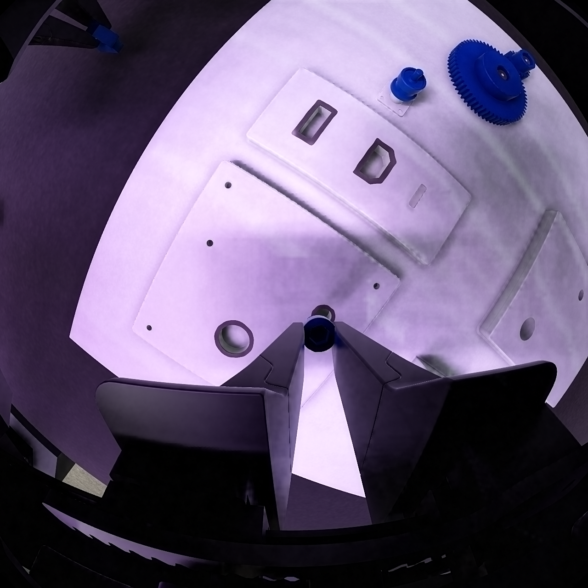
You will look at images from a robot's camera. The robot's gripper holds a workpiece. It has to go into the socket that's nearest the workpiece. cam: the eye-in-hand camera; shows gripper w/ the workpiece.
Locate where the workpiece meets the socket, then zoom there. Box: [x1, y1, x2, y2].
[270, 280, 370, 380]
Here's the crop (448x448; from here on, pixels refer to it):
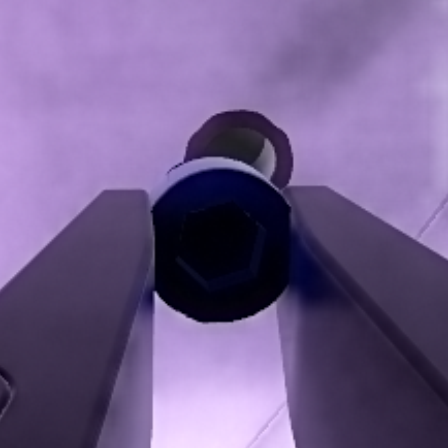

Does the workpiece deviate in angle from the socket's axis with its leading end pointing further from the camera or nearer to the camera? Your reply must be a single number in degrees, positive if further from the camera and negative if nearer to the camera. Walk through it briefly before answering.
If it were straight, the workpiece would be seen about 21° from end-on
It's seen about 9° from end-on
Its tail end leans 21 - 9 = 12° nearer to the camera, so its leading end points further from the camera
Final answer: +12

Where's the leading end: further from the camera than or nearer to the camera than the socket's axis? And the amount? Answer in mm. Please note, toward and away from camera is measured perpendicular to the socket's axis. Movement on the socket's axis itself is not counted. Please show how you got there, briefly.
Leading end at [196, 198], socket at [238, 164]
Gap along the axis ≈ 15.3 mm
Pushed straight in, it lands at [185, 152]
Its miss has a component of 26.4 px nearer to the camera
Scale that way ≈ 8.22 px/mm
Offset = 26.4 / 8.22 = 3.2 mm
Final answer: 3.2 mm nearer

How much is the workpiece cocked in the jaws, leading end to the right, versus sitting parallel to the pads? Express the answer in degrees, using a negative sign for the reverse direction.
0

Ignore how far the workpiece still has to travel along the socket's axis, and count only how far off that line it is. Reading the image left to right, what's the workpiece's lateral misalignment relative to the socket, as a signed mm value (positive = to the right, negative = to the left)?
-5.4 mm

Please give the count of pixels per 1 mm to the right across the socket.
8.7

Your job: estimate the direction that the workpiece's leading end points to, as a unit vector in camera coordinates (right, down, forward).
[0.00, -0.03, 1.00]

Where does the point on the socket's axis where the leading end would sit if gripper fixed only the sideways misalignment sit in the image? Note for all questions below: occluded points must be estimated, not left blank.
[255, 211]

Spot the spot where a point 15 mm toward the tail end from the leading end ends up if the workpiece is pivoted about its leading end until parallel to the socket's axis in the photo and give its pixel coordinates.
[209, 255]

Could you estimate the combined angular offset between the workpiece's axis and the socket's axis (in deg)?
12
